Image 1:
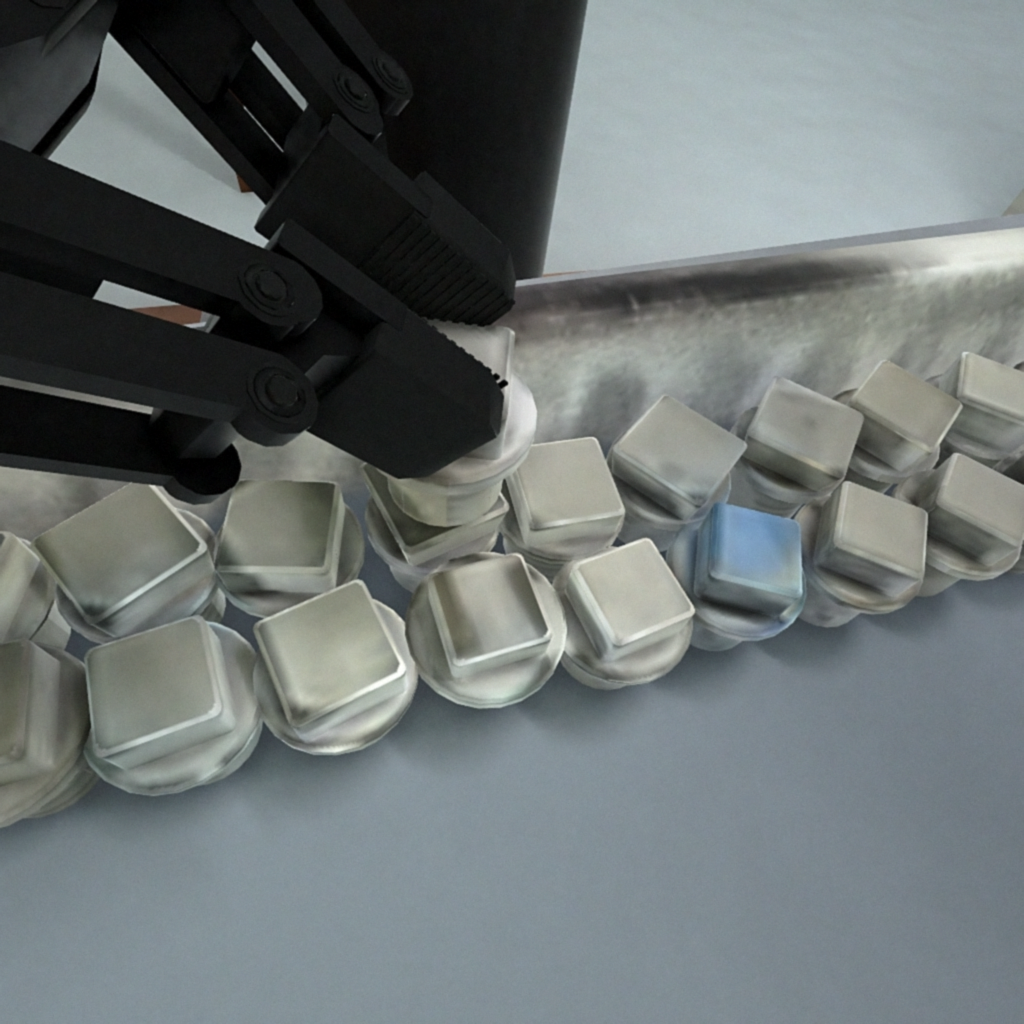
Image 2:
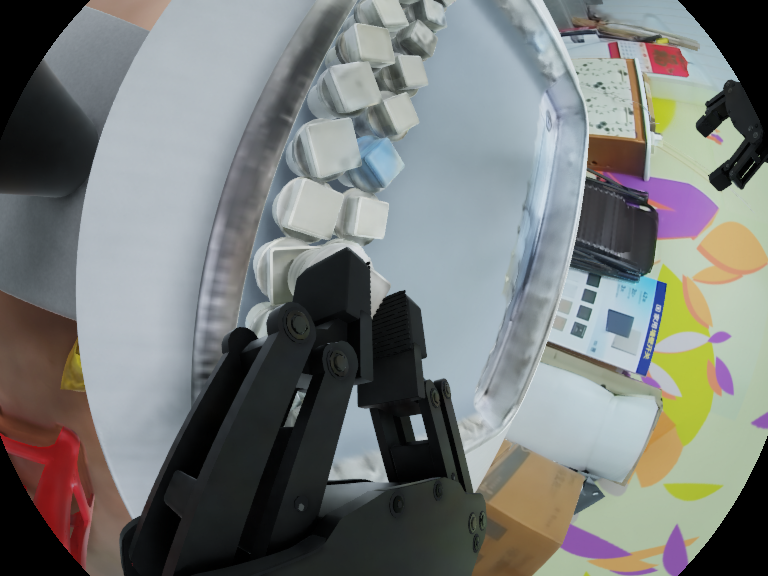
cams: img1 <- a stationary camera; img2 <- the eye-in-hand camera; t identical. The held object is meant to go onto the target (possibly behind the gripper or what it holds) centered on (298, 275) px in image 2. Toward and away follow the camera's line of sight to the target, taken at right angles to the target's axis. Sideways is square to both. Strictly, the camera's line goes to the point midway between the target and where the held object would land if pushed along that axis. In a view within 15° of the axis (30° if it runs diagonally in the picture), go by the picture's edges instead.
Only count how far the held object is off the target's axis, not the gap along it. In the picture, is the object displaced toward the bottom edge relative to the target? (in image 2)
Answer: No
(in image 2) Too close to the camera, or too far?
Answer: Too far.
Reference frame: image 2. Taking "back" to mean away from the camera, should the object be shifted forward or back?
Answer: forward
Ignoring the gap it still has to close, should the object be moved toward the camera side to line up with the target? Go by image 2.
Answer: Yes
